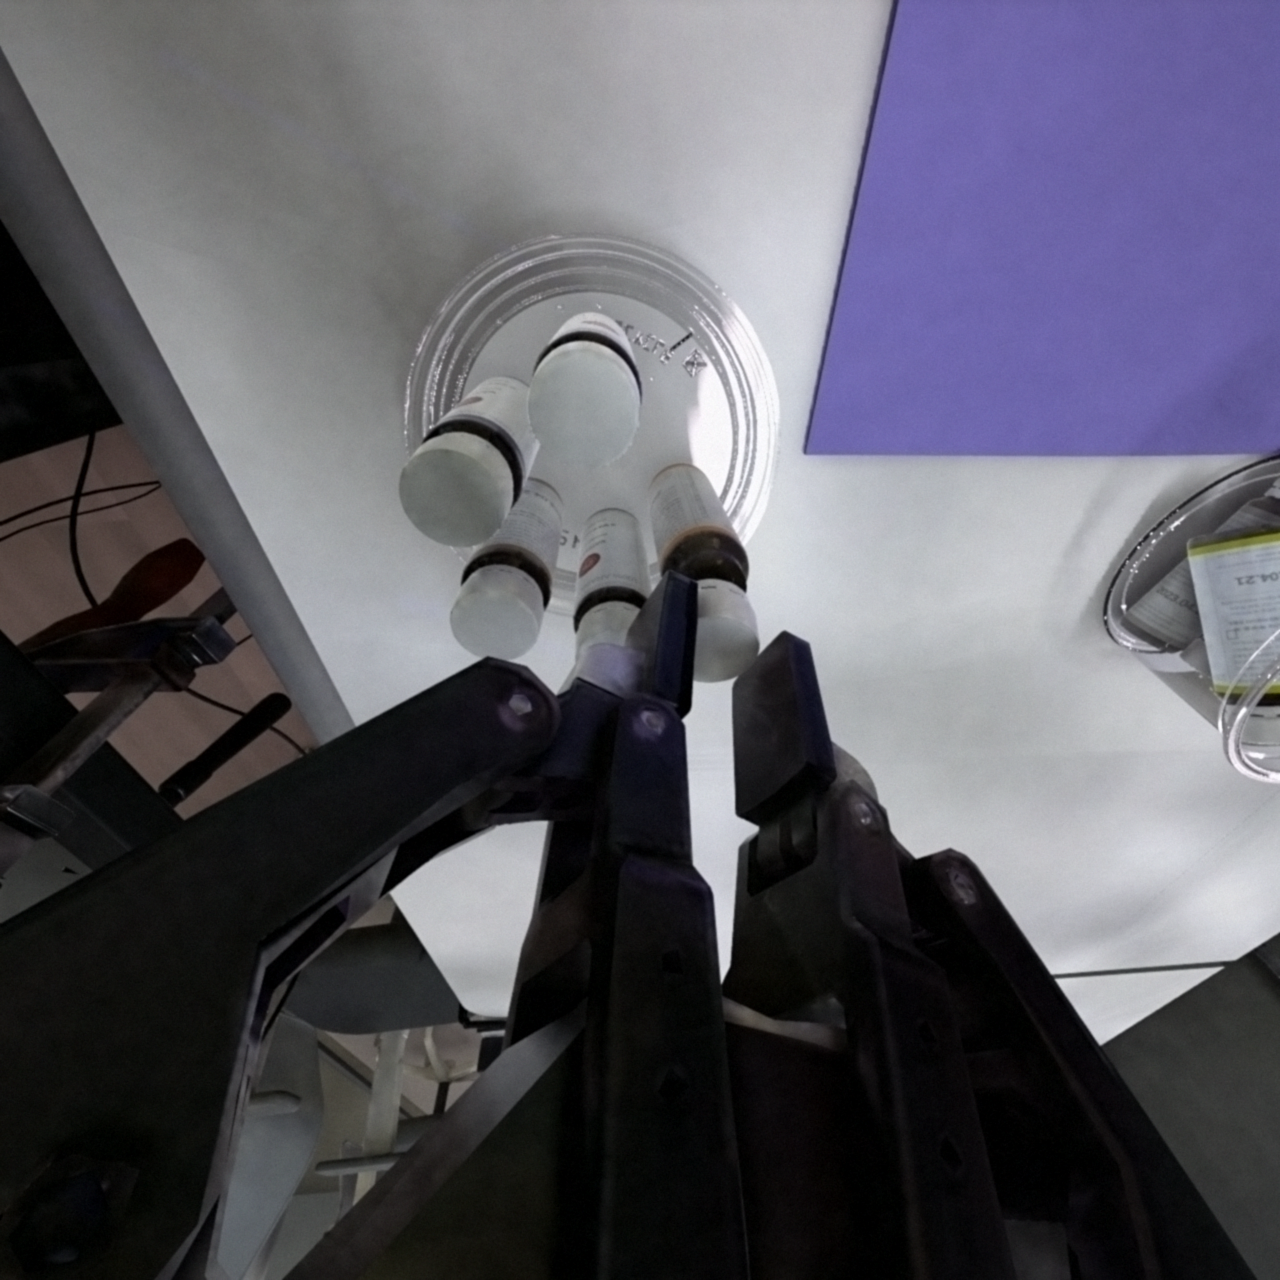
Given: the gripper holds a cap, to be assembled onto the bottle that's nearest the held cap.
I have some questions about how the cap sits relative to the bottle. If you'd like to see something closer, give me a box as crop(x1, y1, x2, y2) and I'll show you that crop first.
crop(620, 500, 800, 680)
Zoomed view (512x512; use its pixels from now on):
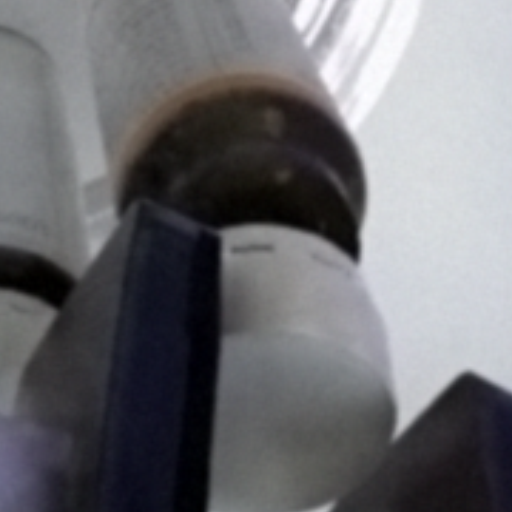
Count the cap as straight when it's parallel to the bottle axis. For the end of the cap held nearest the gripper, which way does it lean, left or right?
left
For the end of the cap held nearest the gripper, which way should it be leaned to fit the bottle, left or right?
right
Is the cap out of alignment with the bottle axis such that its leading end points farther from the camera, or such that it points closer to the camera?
Closer
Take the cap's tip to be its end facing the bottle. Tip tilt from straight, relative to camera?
5° toward the camera.
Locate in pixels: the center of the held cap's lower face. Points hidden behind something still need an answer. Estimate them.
(251, 321)
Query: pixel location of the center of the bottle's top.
(260, 262)
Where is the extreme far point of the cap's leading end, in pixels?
(279, 406)
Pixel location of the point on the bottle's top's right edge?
(359, 229)
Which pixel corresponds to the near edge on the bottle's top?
(233, 176)
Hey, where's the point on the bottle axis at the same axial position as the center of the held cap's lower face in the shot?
(277, 313)
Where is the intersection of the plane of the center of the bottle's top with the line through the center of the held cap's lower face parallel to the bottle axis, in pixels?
(235, 270)
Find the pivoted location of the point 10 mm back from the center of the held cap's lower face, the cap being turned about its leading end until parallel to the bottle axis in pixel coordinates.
(272, 390)
